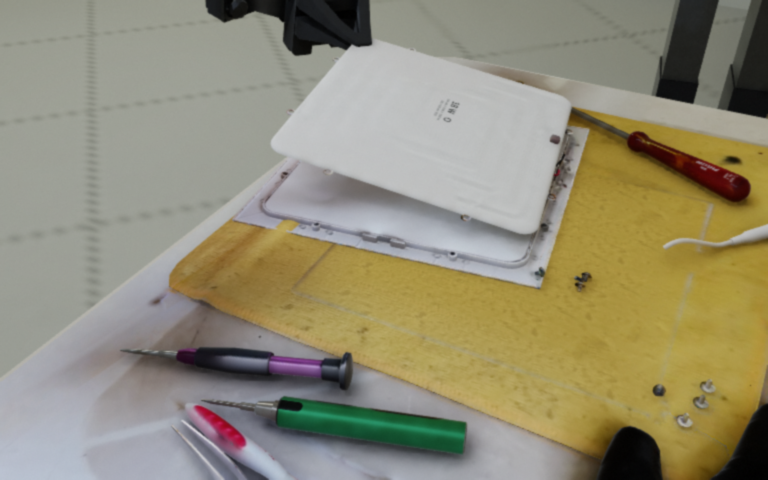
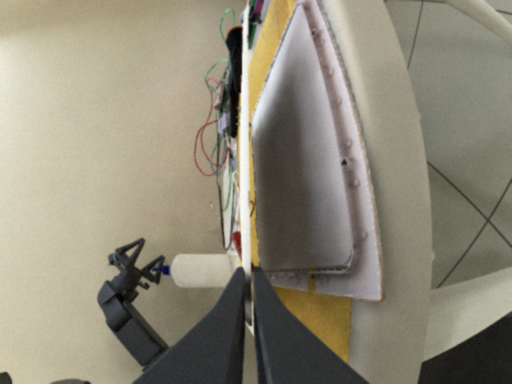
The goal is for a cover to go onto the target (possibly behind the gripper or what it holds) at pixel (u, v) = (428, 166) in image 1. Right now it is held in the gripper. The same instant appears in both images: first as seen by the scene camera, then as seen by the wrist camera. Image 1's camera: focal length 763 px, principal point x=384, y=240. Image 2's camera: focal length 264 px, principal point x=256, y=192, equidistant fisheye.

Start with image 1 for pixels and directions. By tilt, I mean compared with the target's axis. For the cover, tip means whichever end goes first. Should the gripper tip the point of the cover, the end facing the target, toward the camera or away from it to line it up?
Toward the camera
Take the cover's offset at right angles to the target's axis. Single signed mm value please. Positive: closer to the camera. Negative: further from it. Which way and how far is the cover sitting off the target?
-21
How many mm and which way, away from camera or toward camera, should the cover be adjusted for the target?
21 mm toward the camera.
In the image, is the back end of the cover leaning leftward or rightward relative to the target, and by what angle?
Rightward, 9.2°
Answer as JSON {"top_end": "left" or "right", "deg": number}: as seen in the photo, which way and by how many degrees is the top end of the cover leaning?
{"top_end": "right", "deg": 9.2}
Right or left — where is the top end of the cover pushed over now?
It is pushed over to the right.
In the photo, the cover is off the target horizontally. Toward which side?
The right side
